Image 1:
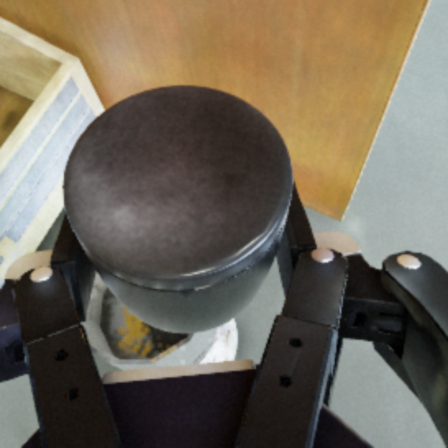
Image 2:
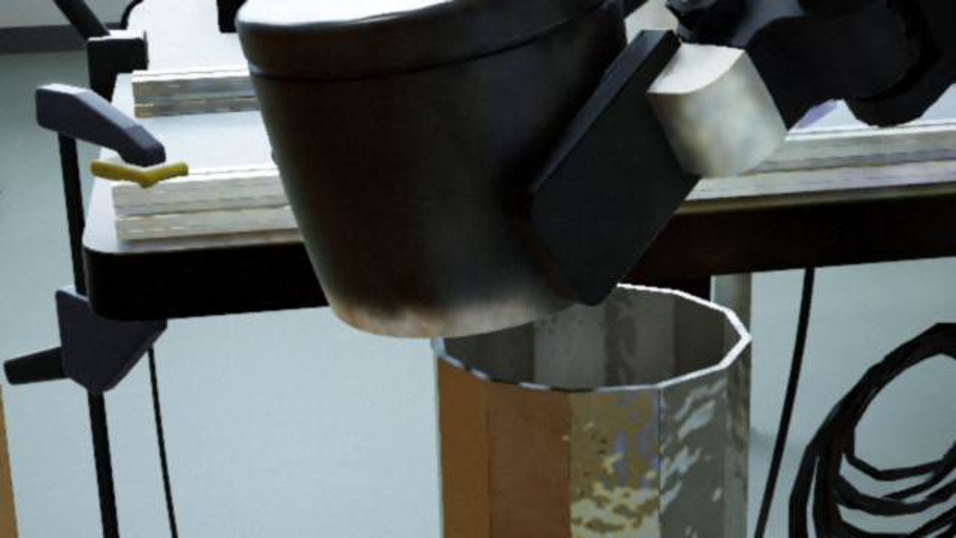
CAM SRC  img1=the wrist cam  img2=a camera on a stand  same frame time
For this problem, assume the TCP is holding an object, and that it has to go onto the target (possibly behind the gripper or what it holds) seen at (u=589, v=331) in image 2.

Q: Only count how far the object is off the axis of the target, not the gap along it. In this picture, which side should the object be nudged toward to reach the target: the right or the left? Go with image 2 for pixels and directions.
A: It should be nudged toward the right.
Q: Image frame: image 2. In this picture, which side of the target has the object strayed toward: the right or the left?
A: It has strayed toward the left.
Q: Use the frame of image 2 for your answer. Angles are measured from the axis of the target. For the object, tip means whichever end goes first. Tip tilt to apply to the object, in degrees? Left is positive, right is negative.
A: +10°
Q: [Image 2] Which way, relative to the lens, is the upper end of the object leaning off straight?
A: Toward the lens
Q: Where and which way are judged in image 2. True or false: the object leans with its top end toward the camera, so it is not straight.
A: True
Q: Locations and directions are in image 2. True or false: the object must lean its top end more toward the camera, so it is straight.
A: False
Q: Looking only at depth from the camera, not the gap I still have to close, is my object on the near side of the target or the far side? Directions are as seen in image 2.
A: It's on the far side.
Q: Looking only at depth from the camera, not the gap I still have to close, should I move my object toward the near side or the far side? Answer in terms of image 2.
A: Toward the near side.
